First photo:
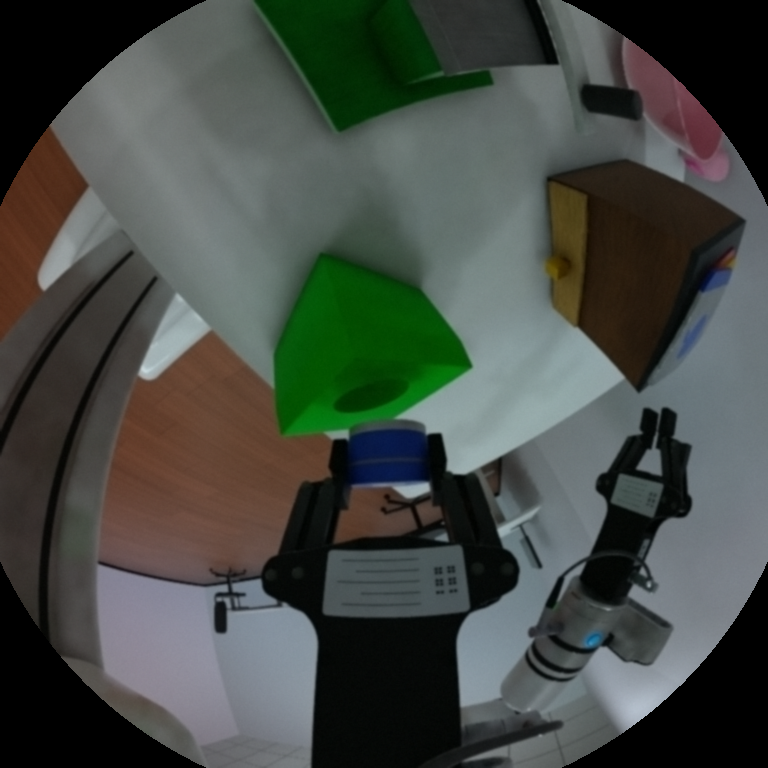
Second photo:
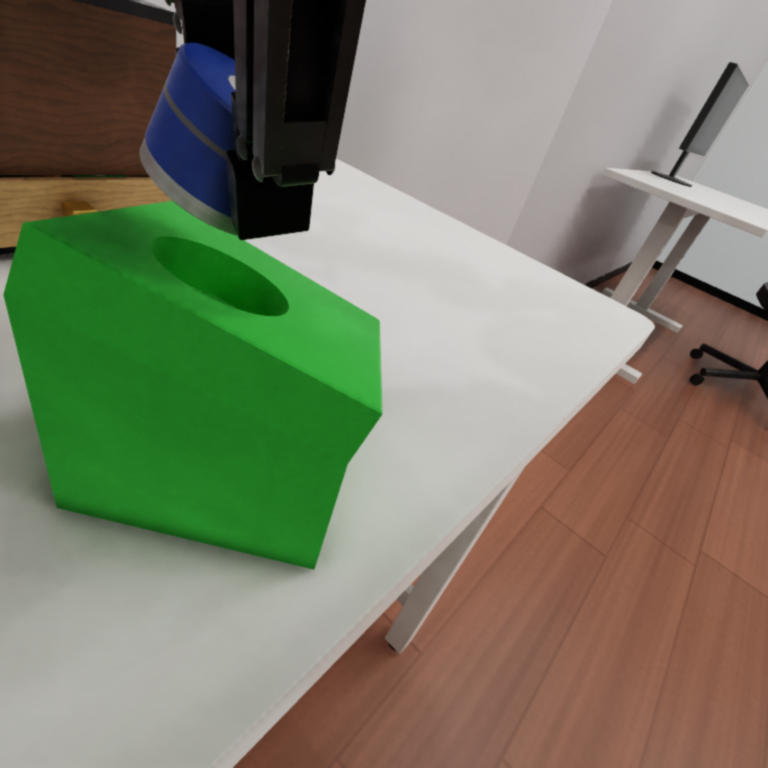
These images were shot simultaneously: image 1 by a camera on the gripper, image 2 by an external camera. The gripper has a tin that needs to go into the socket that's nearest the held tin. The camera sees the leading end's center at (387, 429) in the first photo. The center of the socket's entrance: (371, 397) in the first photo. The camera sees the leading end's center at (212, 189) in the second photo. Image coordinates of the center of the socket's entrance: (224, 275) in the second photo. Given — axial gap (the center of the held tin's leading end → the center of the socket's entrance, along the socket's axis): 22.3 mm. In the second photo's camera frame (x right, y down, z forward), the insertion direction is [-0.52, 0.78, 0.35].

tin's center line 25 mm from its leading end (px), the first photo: (389, 480)
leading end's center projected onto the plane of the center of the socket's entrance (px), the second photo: (182, 260)
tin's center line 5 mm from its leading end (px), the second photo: (220, 174)
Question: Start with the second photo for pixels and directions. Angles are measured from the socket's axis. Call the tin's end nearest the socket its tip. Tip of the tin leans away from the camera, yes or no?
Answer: Yes
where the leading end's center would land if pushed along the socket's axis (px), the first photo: (374, 388)
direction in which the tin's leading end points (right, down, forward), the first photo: [-0.04, -0.92, 0.39]
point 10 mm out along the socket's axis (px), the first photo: (377, 414)
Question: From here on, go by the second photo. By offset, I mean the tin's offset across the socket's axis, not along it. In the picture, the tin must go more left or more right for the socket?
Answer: More right
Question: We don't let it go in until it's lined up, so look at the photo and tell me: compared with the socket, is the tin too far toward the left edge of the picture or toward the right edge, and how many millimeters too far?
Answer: Toward the left edge, 12 mm
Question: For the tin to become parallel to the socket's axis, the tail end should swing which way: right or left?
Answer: left
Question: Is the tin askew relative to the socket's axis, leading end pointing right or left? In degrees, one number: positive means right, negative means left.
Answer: -4
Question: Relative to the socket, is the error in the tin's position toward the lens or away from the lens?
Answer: Toward the lens
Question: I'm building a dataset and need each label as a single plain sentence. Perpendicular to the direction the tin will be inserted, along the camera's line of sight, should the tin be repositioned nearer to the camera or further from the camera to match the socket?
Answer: It should be repositioned further from the camera.
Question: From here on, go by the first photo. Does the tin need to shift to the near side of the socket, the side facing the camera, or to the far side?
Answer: far
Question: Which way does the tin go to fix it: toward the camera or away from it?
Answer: Away from the camera, 13 mm.
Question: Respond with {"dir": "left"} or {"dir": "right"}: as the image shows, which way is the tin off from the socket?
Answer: {"dir": "right"}
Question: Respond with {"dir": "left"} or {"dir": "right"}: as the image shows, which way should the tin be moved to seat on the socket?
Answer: {"dir": "left"}
